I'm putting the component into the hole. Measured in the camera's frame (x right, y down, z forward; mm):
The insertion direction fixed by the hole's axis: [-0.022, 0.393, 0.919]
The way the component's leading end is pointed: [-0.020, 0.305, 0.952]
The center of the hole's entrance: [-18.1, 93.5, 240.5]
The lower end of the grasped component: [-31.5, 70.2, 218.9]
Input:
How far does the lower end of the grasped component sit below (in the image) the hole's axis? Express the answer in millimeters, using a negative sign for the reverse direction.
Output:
-12.8
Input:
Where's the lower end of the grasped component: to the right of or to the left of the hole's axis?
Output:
left
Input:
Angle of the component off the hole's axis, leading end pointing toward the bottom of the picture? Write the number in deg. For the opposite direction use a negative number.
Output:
-5
